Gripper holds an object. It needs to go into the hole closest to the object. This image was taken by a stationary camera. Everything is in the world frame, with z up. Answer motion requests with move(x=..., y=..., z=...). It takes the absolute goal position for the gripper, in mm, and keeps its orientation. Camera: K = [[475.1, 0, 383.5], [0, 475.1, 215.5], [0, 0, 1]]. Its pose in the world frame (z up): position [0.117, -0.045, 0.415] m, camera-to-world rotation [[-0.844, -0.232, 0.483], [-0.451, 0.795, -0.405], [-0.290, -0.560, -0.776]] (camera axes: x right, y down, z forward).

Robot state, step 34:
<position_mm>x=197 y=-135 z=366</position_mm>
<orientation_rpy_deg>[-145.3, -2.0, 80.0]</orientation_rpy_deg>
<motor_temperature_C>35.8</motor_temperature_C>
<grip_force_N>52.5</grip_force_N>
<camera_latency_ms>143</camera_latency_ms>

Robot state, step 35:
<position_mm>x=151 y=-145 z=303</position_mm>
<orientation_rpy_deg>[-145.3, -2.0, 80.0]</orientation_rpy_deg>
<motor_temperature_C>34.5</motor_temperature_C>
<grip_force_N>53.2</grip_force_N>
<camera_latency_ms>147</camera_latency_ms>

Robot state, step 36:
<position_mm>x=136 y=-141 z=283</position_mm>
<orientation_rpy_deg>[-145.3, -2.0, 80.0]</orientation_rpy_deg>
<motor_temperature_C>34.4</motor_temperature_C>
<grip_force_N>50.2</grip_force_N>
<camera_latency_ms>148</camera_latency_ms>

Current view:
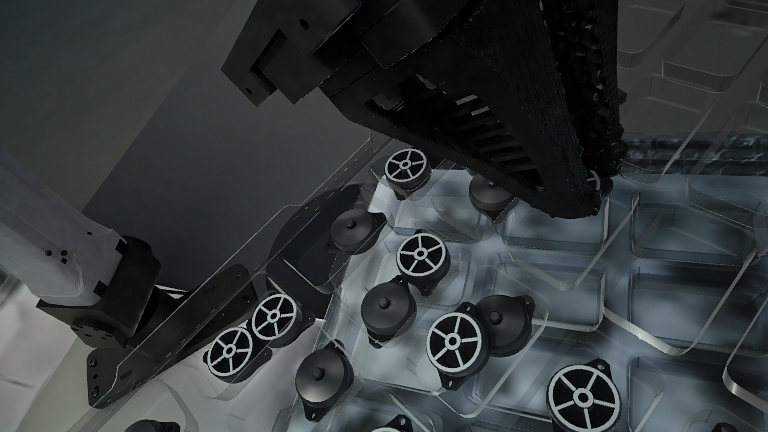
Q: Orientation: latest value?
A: [-145.3, -2.0, 80.0]
